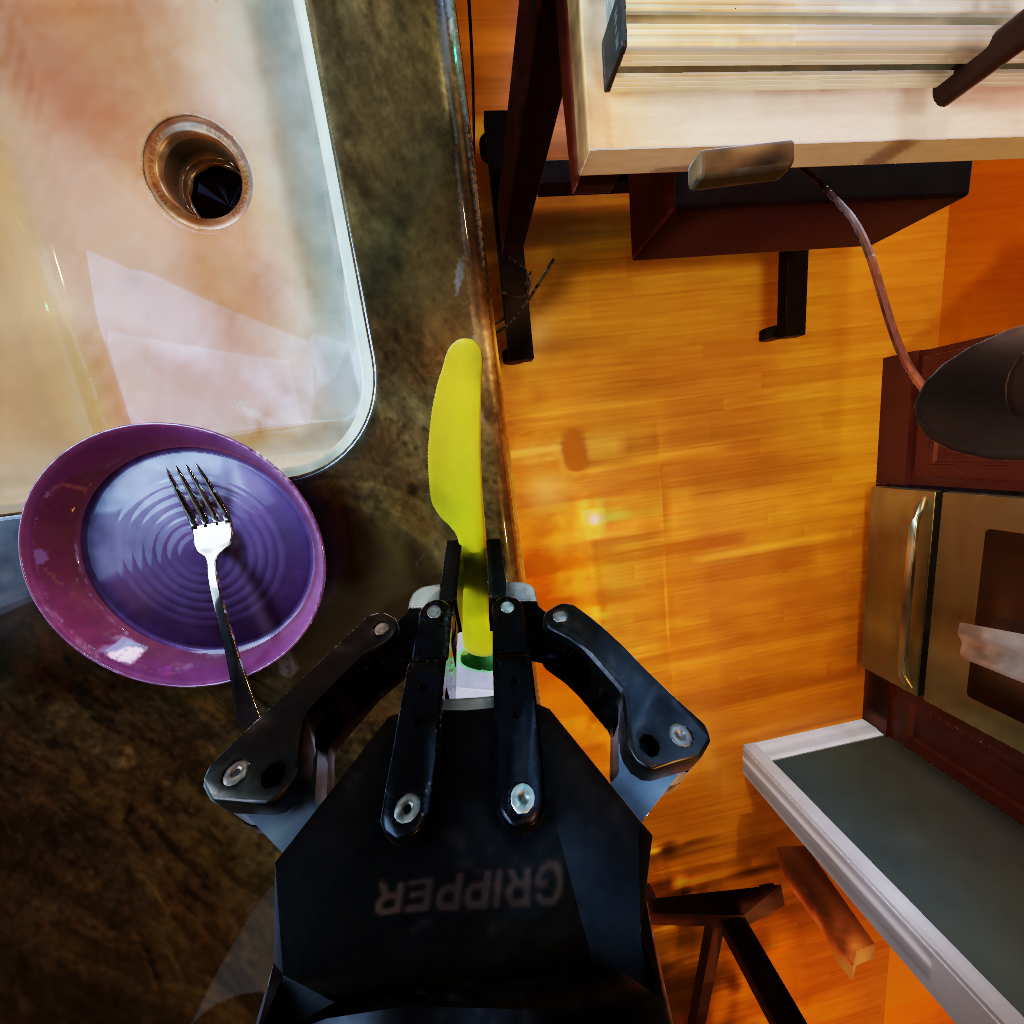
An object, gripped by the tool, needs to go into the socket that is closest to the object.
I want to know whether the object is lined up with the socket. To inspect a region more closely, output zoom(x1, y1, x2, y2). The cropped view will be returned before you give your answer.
zoom(390, 550, 550, 710)
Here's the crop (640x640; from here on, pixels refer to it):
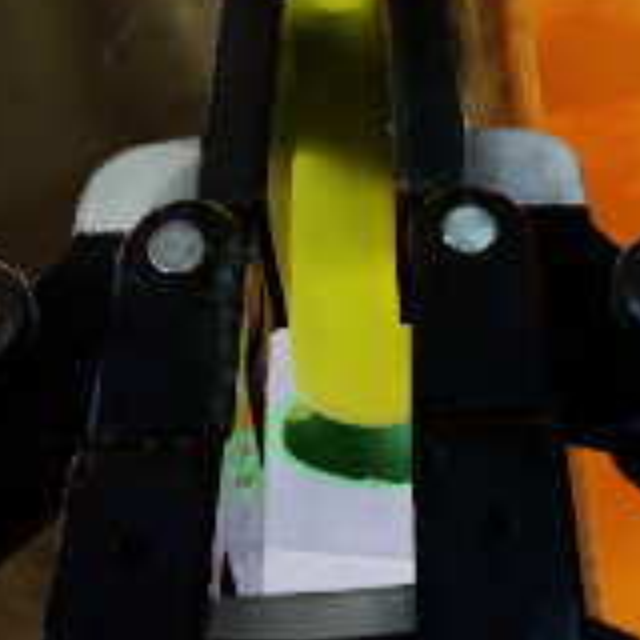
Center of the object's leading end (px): [372, 417]
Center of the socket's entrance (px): [374, 437]
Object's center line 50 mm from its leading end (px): [353, 187]
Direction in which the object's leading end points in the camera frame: [0.00, 0.83, 0.56]
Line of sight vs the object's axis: 34°
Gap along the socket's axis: 11 mm
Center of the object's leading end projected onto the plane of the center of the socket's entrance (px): [367, 456]
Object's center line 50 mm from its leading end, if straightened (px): [403, 196]

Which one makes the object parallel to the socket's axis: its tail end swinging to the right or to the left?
Right

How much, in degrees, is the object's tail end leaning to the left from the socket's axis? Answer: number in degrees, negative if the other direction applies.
8

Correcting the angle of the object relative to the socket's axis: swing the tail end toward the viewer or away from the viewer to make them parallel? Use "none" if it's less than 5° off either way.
none

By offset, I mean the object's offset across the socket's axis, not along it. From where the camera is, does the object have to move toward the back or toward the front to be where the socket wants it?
back

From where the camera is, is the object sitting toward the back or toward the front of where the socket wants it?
front
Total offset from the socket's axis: 3 mm
